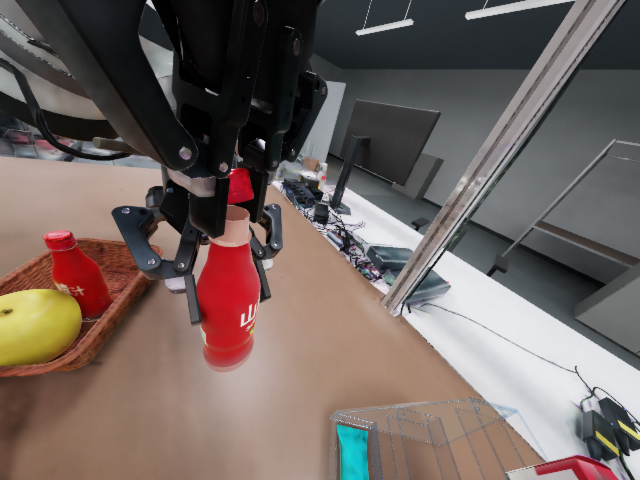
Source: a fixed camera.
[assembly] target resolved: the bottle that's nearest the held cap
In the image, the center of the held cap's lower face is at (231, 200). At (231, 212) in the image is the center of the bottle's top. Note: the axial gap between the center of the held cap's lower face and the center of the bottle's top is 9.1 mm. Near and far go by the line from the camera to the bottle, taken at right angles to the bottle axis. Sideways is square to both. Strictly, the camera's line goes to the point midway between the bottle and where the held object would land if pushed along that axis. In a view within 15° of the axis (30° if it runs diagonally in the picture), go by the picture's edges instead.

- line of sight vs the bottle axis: 63°
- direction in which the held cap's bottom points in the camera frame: [0.07, 0.92, 0.39]
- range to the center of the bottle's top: 14.4 cm

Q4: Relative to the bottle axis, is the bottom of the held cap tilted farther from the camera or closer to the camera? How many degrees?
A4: closer, 15°

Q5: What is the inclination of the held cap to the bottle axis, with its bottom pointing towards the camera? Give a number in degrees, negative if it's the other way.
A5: 15
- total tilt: 21°
